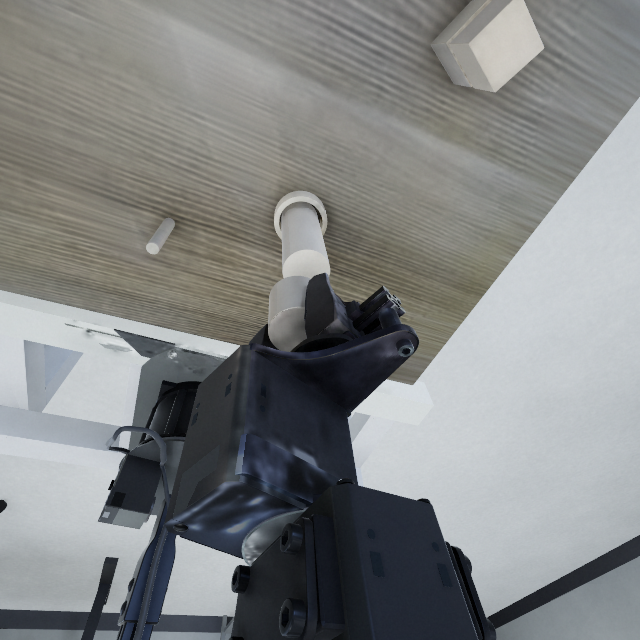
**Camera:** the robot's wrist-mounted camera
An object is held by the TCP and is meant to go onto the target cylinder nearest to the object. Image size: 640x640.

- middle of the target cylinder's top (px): (306, 271)
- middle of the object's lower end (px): (296, 299)
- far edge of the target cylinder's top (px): (308, 292)
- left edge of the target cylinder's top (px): (282, 273)
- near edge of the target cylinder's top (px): (304, 249)
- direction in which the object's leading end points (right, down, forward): [-0.10, -0.58, 0.81]
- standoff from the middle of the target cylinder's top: 30.9 mm
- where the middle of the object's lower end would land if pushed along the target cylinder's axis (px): (295, 271)
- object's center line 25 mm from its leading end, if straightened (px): (298, 327)
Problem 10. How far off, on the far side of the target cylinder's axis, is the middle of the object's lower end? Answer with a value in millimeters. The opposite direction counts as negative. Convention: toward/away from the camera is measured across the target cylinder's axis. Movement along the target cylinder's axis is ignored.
-0.8
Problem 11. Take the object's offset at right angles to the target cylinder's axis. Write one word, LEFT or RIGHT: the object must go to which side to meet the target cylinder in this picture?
RIGHT
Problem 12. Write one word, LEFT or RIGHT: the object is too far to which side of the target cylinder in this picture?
LEFT
